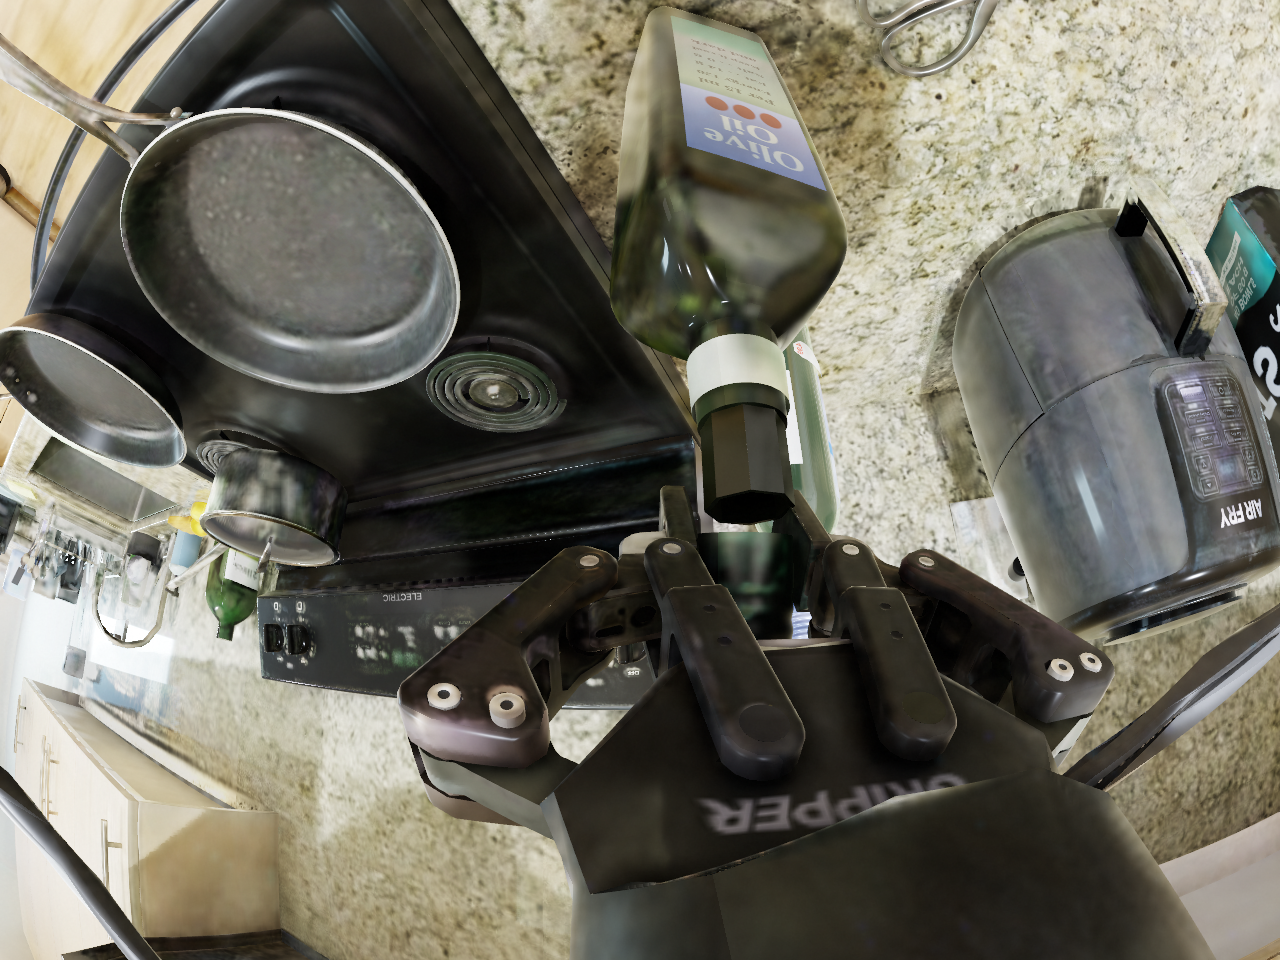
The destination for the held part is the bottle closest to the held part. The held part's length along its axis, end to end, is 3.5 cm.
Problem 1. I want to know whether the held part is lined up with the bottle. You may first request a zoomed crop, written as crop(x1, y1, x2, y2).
crop(660, 440, 840, 620)
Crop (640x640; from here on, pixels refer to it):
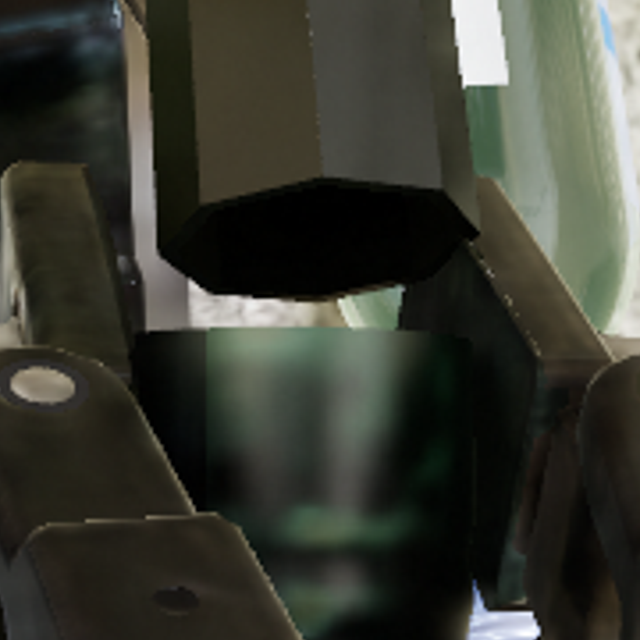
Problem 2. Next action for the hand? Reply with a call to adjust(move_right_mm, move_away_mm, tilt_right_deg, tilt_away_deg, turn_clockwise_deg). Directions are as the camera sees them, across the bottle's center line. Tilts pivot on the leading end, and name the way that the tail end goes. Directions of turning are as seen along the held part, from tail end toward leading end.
adjust(3.6, -3.7, 4, -14, 0)
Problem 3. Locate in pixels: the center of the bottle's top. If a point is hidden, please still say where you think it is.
x=318, y=244
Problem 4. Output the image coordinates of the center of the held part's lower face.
x=280, y=346
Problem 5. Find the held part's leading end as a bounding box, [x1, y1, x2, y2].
[85, 325, 472, 363]
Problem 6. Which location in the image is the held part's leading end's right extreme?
x=474, y=344
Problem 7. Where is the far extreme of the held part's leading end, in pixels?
x=286, y=363
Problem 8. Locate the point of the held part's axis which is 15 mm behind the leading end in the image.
x=278, y=537
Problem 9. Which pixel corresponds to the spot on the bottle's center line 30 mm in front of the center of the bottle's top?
x=343, y=622
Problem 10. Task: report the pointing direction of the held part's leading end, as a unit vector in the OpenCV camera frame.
[0.03, -0.98, 0.20]
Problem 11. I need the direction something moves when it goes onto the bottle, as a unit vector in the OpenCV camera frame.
[0.01, -0.90, 0.44]
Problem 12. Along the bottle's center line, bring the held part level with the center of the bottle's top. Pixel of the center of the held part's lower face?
x=274, y=266
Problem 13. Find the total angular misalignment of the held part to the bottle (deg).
15°
